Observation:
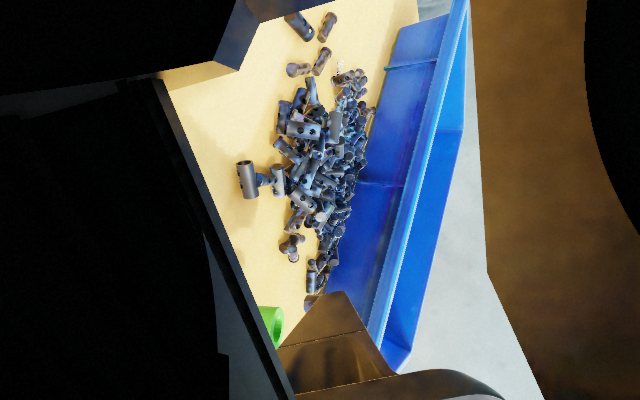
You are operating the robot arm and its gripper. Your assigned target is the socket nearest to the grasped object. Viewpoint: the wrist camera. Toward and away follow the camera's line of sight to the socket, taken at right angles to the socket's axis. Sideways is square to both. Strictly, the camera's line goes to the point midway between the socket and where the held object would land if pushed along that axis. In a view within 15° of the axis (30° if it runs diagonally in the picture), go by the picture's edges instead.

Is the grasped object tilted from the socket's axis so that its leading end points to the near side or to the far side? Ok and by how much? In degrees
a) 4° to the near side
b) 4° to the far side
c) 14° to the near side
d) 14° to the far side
d

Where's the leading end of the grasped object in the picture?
(307, 304)

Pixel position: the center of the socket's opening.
(277, 329)

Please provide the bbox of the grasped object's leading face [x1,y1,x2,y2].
[303, 294, 311, 314]

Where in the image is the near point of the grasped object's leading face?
(303, 303)

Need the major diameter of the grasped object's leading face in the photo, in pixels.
20 px

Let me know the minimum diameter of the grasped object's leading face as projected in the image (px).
9 px

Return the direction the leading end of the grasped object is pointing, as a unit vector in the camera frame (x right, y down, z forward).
[-0.90, 0.10, 0.42]

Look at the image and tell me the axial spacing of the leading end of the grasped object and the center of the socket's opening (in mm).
14.2 mm

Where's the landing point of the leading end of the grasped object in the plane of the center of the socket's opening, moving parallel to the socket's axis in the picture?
(278, 302)
